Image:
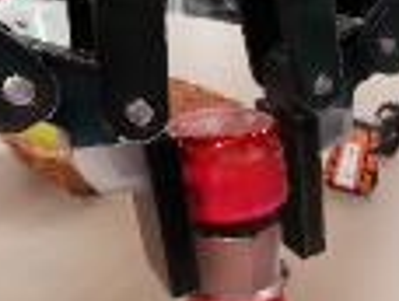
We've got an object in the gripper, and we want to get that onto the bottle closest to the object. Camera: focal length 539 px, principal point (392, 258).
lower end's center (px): (230, 196)
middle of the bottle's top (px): (233, 215)
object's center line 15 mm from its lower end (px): (222, 138)
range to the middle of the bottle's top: 14.2 cm
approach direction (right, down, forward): [-0.13, 0.83, 0.54]
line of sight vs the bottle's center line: 61°
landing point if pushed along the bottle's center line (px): (231, 212)
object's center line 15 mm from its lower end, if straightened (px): (228, 139)

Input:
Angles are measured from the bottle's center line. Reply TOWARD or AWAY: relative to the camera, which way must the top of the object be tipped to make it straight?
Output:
TOWARD

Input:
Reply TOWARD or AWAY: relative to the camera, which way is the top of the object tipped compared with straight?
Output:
AWAY

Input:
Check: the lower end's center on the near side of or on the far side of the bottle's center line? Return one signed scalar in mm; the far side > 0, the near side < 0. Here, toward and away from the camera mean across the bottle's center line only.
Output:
+2

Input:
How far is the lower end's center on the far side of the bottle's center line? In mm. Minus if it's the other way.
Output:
+2
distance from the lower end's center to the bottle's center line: 2 mm
